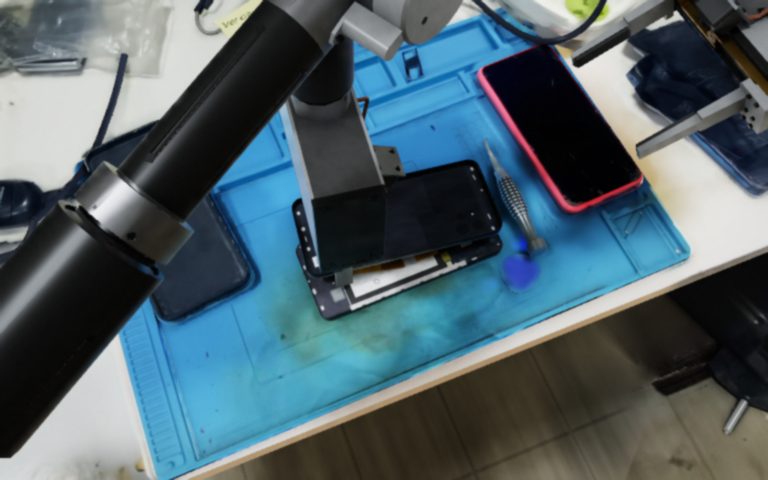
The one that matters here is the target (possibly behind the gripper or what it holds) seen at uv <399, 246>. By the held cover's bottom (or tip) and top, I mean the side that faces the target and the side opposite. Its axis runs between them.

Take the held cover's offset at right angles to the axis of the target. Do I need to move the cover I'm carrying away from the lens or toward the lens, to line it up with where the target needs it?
I need to move it toward the lens.
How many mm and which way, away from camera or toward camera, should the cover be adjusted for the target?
20.2 mm toward the camera.
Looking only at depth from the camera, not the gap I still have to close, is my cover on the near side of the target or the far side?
It's on the far side.
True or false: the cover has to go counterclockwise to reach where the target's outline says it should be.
True.
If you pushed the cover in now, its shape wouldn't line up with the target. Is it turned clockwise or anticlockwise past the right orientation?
It's turned clockwise past it.
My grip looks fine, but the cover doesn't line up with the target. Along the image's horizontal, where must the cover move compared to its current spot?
To the right of it.
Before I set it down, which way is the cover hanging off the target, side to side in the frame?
Left
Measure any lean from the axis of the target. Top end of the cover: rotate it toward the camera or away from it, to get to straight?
Toward
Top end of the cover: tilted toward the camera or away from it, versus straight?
Away
